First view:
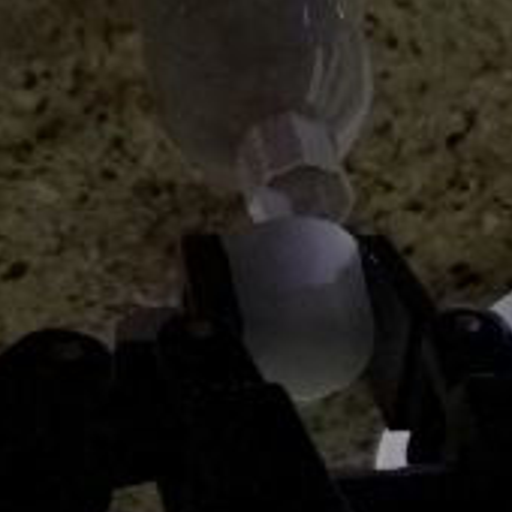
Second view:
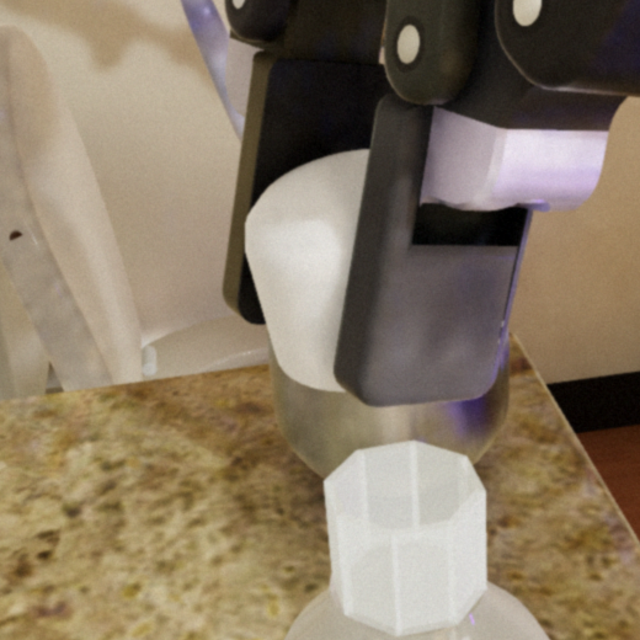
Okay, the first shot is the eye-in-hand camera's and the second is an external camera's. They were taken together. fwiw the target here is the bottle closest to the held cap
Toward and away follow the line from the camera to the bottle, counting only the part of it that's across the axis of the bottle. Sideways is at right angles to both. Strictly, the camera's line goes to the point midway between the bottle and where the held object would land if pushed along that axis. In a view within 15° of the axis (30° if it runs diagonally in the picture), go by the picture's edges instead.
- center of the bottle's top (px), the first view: [302, 204]
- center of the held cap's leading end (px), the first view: [286, 267]
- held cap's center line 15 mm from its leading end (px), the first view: [296, 331]
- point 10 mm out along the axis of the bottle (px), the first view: [312, 234]
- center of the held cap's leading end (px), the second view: [374, 331]
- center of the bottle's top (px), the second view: [402, 485]
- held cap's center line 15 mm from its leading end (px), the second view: [351, 239]
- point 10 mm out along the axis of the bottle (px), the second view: [399, 427]
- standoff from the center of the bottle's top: 21.5 mm
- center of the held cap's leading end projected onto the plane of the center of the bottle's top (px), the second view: [382, 458]
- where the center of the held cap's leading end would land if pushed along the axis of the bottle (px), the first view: [268, 199]

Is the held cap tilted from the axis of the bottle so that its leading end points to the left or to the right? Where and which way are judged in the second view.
right

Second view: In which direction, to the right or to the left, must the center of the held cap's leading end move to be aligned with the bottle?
right

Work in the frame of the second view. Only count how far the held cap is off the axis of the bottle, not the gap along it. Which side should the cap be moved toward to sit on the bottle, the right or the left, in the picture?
right

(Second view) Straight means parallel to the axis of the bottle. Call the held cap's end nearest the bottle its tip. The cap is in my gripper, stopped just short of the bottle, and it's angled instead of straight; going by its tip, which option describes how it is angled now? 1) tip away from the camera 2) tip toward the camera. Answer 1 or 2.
1

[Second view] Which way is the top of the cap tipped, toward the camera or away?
toward

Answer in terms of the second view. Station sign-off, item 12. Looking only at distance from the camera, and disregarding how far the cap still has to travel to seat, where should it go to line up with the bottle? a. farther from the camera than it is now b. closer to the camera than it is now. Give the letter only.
b

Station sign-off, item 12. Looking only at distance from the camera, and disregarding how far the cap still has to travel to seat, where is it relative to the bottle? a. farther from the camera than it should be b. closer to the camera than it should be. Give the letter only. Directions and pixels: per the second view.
a

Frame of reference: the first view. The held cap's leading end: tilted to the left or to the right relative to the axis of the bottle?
right

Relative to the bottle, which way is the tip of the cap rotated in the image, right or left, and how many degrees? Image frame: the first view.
Right, 4 degrees
